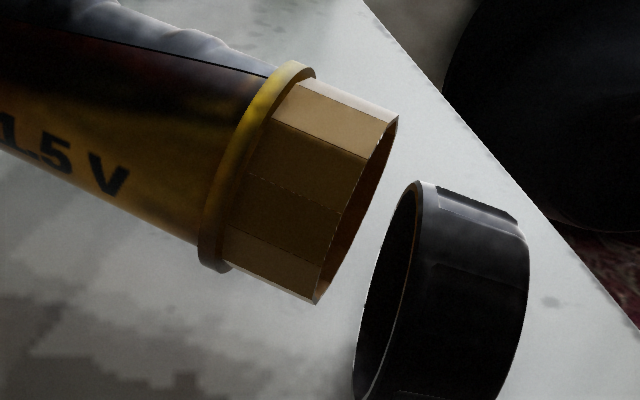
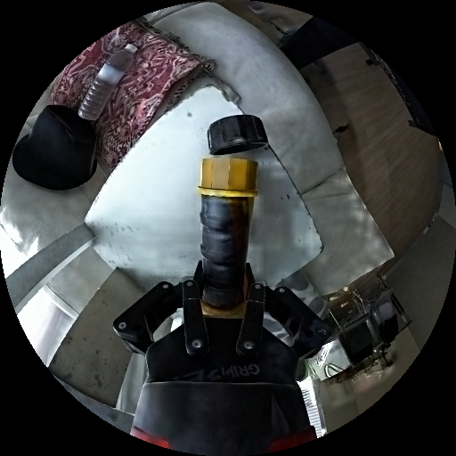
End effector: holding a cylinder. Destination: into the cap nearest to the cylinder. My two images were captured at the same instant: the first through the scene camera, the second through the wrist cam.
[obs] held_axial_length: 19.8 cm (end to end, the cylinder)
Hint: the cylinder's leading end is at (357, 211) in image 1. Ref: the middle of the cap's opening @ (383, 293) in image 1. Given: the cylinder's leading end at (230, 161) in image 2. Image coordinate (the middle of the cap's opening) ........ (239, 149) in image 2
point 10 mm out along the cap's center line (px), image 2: (241, 159)
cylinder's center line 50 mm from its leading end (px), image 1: (158, 123)
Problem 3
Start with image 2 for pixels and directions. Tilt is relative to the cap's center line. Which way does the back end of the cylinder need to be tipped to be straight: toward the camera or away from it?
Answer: The back end needs to be tipped away from the camera.
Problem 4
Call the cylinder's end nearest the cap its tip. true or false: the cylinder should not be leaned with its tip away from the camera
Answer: true
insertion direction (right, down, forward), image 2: [-0.20, -0.92, -0.33]
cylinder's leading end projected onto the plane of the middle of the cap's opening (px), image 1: (400, 223)
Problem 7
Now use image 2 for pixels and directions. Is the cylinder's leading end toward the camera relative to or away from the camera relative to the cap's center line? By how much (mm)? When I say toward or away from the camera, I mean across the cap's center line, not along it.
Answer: toward, 12.9 mm
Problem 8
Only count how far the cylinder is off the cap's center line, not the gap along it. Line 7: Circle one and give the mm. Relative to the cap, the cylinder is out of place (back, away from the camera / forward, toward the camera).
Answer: Forward, toward the camera, 12.9 mm
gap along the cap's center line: 10.1 mm
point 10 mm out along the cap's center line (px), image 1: (339, 282)
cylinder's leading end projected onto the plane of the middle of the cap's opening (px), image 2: (227, 149)
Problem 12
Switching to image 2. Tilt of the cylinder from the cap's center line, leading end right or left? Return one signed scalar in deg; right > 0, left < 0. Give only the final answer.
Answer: 14.4
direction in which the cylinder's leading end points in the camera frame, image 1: [0.90, 0.40, -0.15]
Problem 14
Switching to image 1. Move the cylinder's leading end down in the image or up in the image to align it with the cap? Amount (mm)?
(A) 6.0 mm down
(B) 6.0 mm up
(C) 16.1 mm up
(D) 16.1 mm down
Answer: D
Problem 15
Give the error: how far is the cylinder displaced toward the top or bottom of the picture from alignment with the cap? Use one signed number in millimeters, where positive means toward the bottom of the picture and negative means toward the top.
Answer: -16.1 mm
